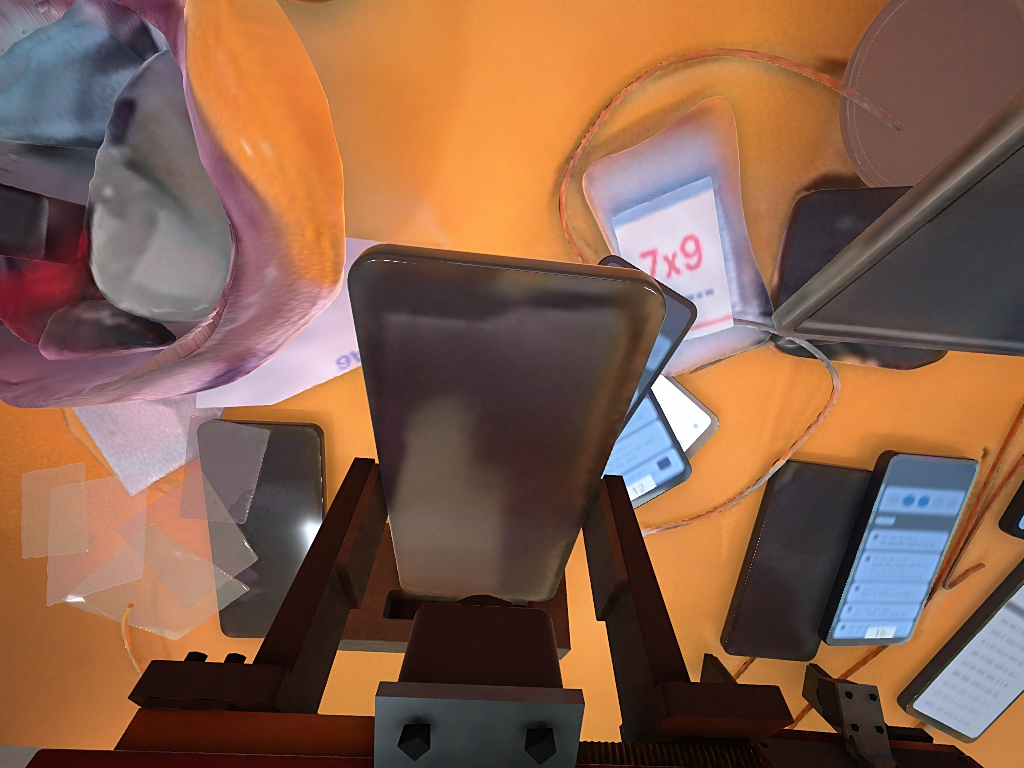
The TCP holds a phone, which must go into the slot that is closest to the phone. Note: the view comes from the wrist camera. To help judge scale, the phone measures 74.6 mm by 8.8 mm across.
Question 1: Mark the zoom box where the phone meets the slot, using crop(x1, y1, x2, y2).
crop(300, 158, 910, 768)
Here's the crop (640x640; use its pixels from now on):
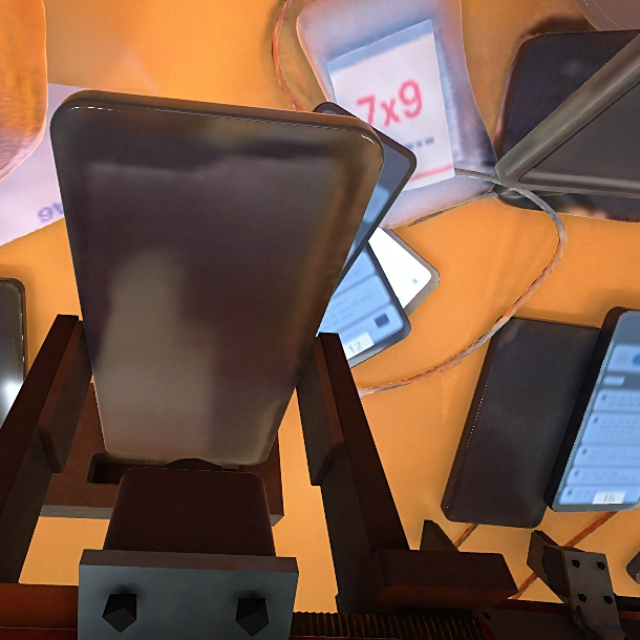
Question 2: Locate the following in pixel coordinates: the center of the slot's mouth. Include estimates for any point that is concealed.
[167, 471]
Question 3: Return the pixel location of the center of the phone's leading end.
[187, 453]
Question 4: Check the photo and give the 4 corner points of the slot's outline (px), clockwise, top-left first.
[92, 452], [243, 460], [244, 490], [85, 482]
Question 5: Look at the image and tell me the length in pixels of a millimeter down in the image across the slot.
2.2
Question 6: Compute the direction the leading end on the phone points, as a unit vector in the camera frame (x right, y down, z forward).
[-0.10, 0.77, 0.63]
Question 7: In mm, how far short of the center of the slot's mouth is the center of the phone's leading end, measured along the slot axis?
Unclear when looking along the axis: about 3 to 29 mm. A side view would help.
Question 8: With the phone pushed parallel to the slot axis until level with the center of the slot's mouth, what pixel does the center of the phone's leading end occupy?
[185, 468]
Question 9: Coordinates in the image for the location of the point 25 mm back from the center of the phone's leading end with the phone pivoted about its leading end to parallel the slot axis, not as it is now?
[189, 434]
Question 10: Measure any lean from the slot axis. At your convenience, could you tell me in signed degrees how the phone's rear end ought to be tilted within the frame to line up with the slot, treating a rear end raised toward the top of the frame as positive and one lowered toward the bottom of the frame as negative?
-6°
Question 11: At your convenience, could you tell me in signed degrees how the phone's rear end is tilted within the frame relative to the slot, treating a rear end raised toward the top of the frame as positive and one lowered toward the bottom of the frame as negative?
+6°
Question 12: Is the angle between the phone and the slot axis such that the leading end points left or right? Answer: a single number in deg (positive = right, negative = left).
0
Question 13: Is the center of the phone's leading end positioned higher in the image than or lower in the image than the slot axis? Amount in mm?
1 mm higher
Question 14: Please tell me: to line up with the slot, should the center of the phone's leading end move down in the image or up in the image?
Down
